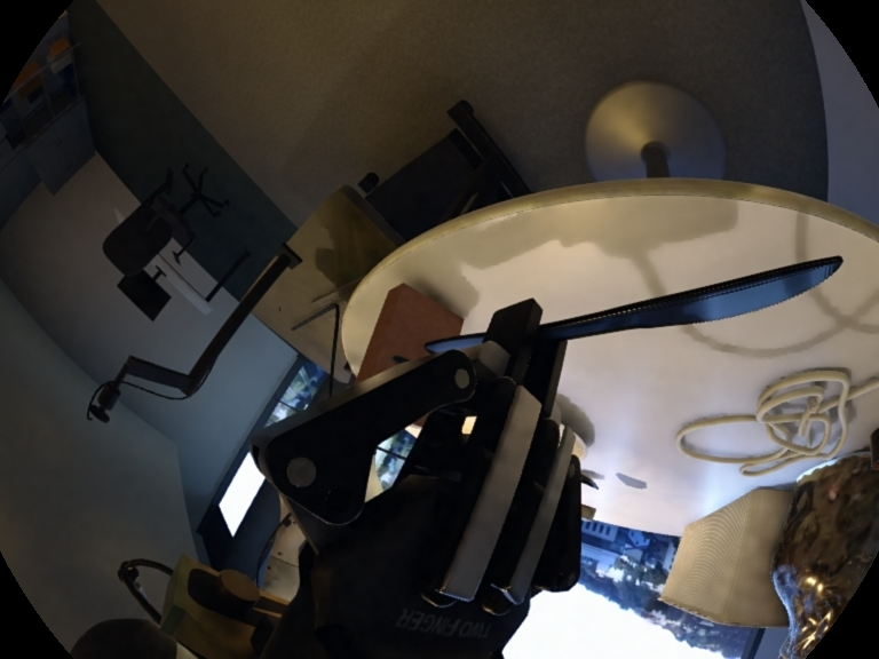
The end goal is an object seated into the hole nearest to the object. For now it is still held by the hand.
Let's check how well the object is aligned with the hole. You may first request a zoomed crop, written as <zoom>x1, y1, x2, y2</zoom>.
<zoom>360, 260, 500, 400</zoom>
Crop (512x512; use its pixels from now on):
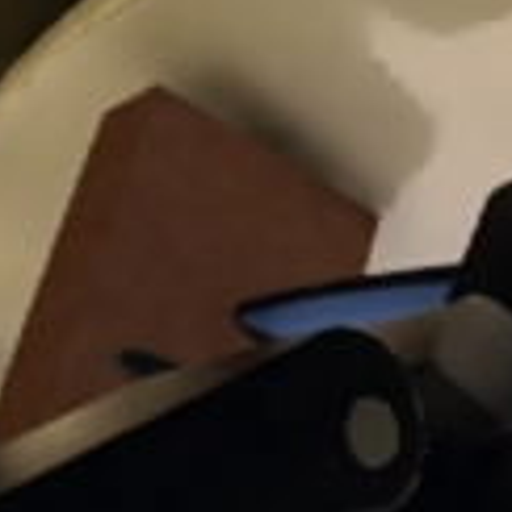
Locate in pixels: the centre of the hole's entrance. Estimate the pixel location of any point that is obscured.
(176, 384)
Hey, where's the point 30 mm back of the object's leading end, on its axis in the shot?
(387, 317)
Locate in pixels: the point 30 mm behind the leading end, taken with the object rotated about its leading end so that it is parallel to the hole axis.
(386, 315)
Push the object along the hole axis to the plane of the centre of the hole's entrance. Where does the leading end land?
(183, 350)
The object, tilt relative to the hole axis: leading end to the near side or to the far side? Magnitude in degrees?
0 deg
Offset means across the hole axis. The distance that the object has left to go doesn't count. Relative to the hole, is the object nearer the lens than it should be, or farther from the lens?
Farther
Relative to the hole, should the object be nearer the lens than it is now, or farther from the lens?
Nearer
